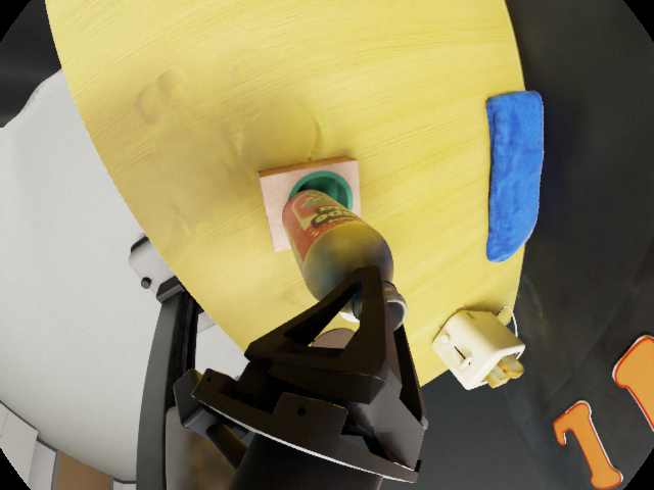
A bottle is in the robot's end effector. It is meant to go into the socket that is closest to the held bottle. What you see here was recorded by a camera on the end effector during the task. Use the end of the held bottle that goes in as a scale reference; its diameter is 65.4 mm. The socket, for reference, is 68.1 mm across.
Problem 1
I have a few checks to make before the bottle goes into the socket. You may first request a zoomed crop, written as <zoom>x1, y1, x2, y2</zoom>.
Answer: <zoom>200, 150, 370, 320</zoom>
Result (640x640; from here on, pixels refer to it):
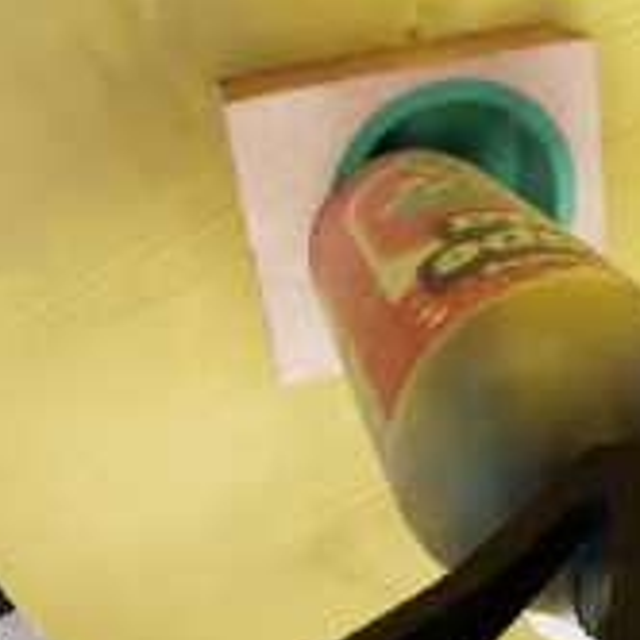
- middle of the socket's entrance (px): x=456, y=205
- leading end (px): x=412, y=252
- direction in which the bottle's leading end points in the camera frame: [-0.27, -0.37, 0.89]
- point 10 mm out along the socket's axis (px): x=466, y=215
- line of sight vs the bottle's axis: 20°
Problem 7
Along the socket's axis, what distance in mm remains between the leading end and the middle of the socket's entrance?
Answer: Can't tell exactly from this far: roughly 0 to 16 mm. A closer look would help.
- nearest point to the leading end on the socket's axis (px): x=462, y=211
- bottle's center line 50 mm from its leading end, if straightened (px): x=461, y=318
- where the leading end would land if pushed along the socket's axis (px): x=408, y=245
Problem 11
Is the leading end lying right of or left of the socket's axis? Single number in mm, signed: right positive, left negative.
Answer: -16.1
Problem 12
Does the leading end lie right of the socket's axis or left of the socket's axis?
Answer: left
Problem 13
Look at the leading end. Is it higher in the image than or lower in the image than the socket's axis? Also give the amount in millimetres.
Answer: lower, 11.5 mm
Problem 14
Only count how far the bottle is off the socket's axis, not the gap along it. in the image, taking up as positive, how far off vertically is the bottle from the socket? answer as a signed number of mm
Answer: -11.5 mm
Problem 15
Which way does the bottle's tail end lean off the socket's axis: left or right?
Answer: left
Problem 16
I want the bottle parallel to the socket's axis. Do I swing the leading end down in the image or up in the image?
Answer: up
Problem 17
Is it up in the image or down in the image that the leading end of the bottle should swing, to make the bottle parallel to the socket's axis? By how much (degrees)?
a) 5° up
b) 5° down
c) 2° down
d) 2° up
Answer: a
